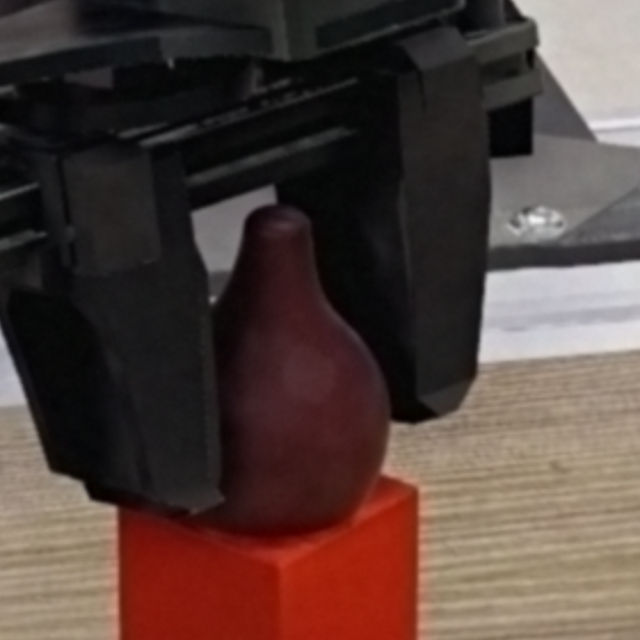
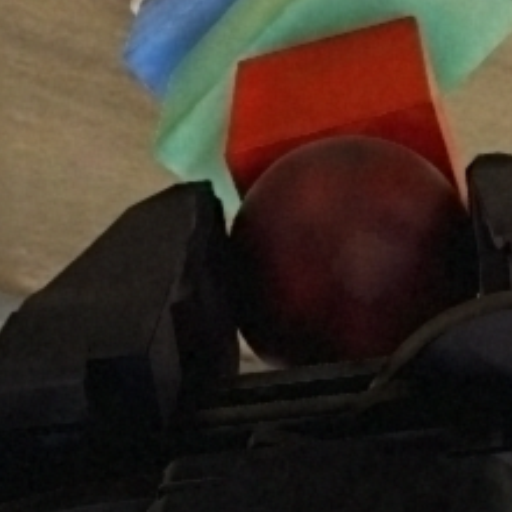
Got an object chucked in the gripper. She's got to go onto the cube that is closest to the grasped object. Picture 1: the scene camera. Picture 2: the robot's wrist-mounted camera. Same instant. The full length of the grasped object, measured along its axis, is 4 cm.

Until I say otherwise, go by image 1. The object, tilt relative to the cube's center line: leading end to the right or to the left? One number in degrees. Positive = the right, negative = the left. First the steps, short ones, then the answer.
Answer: Leading end at (261, 483)
30 mm back along its center line: (274, 279)
If it were straight, that would be at (260, 272)
The difference has a component of 14.0 px to the right
At about 7.85 px/mm, that's 14.0 / 7.85 = 1.8 mm
Its rear end leans asin(1.8 / 30) = 3° that way, so its leading end points to the left
Answer: -3
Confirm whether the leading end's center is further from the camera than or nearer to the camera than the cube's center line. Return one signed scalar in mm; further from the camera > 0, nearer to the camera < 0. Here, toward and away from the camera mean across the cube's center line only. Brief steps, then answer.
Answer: Image 1: leading end at (261, 483), cube at (265, 493)
Image 2: leading end at (349, 221), cube at (354, 215)
Let g be the gap along the axis, d the offset away from image 1's camera, and s the offset to the right in image 1
s ≈ -0.6 mm
In image 1 it looks 1.3 mm out along the axis: 0.9 g + 0.44 d = 1.3
In image 2 it looks 0.8 mm out along the axis: 0.54 g - 0.68 d + 0.49 s = 0.8
Solving: g = 1.6 mm, d = -0.3 mm
Answer: -0.3
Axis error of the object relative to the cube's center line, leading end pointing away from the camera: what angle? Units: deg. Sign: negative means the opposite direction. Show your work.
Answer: Leading end at (261, 483)
30 mm back along its center line: (274, 279)
If it were straight, that would be at (260, 272)
The difference has a component of 6.4 px nearer to the camera
At about 3.18 px/mm, that's 6.4 / 3.18 = 2.0 mm
Its rear end leans asin(2.0 / 30) = 4° that way, so its leading end points further from the camera
Answer: +4
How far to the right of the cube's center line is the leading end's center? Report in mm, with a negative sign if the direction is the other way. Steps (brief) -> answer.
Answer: Leading end at (261, 483), cube at (265, 493)
Gap along the axis ≈ 1.6 mm
Pushed straight on, it lands at (261, 494)
Its miss has a component of 4.4 px to the left
Scale that way ≈ 7.68 px/mm
Offset = 4.4 / 7.68 = 0.6 mm
Answer: -0.6
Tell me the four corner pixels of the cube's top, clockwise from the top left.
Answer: (109, 502), (251, 426), (422, 485), (281, 564)
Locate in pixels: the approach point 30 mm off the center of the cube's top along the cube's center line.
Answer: (264, 282)
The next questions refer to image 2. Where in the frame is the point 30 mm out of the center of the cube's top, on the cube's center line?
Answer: (362, 360)
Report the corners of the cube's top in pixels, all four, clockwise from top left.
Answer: (214, 157), (429, 95), (484, 269), (286, 323)
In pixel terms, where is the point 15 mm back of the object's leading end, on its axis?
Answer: (354, 296)
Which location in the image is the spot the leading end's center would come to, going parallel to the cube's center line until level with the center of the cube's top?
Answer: (349, 214)
